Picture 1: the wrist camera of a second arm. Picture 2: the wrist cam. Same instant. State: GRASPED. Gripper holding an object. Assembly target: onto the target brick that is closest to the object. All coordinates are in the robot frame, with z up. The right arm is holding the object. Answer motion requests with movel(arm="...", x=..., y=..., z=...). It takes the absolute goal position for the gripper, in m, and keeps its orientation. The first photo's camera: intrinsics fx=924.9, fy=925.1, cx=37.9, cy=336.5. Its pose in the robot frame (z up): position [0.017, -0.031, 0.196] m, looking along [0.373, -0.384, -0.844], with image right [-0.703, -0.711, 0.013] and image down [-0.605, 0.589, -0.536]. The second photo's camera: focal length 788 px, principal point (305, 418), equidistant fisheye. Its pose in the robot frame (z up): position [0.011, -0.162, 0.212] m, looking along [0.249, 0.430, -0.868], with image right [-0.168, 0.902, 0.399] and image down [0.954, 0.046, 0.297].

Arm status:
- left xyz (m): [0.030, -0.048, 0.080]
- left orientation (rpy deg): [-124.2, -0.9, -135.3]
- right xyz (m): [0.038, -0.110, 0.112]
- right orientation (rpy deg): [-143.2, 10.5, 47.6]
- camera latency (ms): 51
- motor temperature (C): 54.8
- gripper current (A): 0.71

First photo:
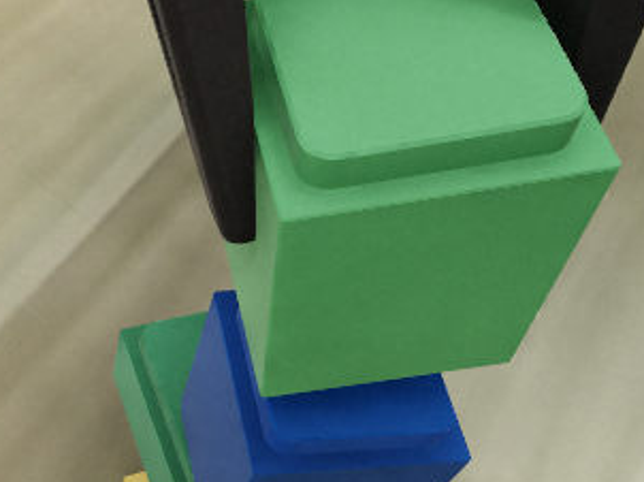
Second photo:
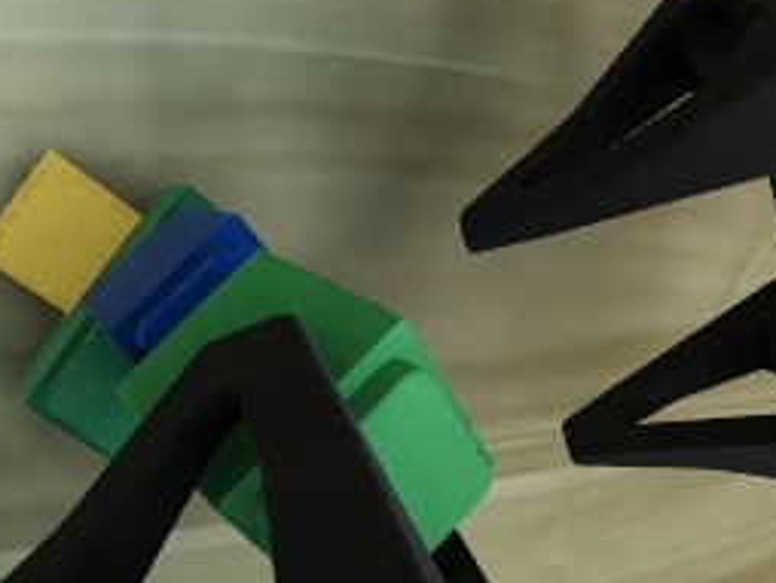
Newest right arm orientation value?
[-143.2, 10.5, 47.6]

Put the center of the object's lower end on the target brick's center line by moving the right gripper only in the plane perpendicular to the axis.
movel(arm="right", x=0.034, y=-0.108, z=0.112)
